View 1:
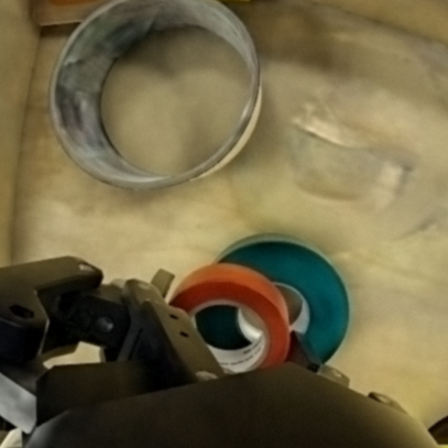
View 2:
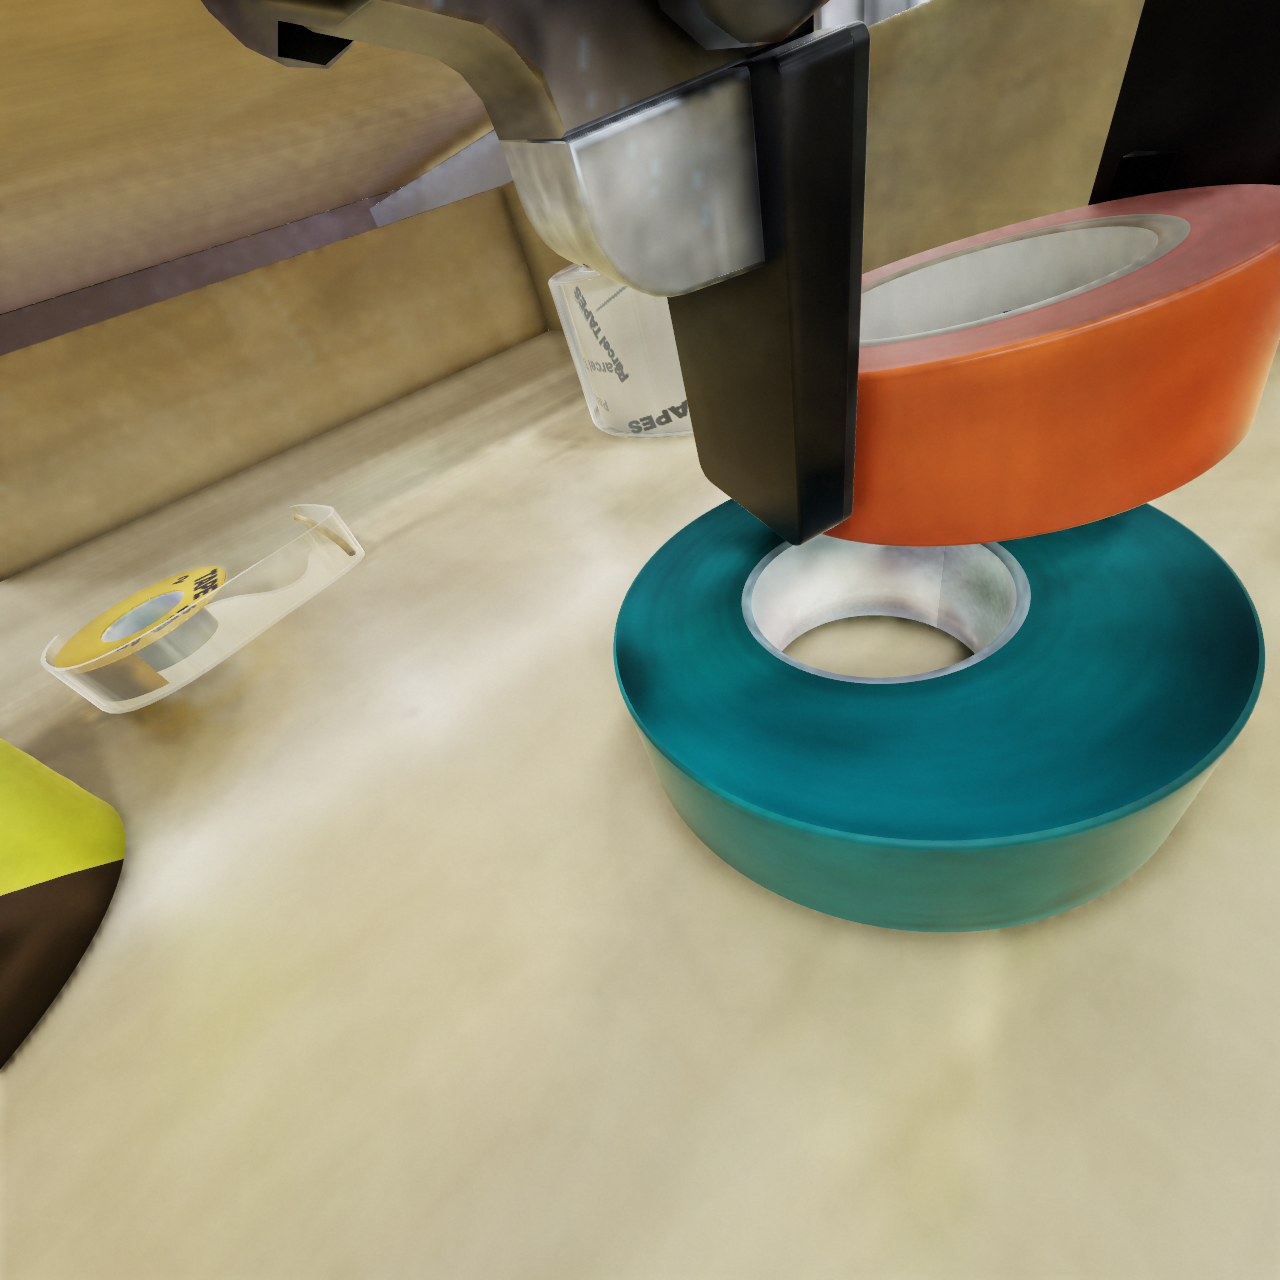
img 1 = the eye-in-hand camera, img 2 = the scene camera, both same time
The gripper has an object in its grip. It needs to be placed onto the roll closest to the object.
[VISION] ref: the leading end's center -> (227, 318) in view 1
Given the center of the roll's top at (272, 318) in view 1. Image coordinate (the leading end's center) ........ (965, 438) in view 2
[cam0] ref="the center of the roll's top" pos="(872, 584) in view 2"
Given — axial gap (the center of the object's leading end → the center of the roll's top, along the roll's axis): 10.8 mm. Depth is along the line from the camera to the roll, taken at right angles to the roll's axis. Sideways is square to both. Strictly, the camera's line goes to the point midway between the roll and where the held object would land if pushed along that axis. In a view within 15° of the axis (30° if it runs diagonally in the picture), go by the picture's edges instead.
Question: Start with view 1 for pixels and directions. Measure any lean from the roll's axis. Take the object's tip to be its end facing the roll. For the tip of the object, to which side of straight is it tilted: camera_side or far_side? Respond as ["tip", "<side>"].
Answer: ["tip", "camera_side"]
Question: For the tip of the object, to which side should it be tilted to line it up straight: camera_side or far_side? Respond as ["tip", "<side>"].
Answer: ["tip", "far_side"]
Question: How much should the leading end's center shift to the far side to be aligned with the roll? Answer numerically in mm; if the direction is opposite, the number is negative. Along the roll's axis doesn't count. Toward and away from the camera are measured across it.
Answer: +2.8
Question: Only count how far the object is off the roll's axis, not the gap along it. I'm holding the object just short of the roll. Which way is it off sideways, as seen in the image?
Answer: Left.
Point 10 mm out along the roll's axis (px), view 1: (273, 326)
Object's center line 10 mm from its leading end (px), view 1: (225, 330)
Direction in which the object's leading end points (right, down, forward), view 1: [0.01, -0.46, 0.89]
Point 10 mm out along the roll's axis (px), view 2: (872, 519)
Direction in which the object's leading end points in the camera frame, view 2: [0.33, 0.75, 0.57]
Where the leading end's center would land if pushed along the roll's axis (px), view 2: (957, 510)
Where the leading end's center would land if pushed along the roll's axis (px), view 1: (229, 309)
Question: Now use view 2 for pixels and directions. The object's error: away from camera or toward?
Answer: Away from the camera.
